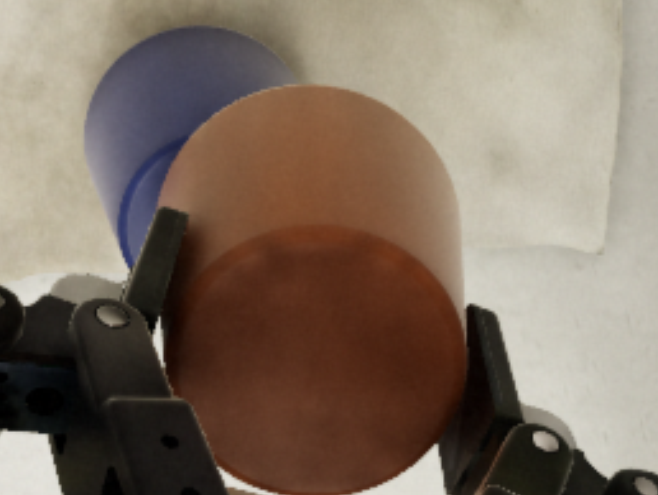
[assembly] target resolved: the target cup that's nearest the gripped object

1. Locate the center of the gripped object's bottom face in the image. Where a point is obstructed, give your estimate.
[308, 234]
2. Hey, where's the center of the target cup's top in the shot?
[220, 229]
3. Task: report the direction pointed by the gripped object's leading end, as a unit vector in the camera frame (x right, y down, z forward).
[-0.09, -0.26, 0.96]
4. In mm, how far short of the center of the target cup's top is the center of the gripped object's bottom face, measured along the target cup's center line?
8.9 mm
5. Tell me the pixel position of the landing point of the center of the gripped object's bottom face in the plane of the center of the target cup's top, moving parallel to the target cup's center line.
[301, 221]
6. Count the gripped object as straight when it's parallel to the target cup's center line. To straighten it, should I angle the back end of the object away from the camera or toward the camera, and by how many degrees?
Away from the camera, 9 degrees
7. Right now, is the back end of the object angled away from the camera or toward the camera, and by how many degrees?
Toward the camera, 9 degrees
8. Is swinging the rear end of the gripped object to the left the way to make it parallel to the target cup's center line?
No
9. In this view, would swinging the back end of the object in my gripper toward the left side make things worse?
Yes
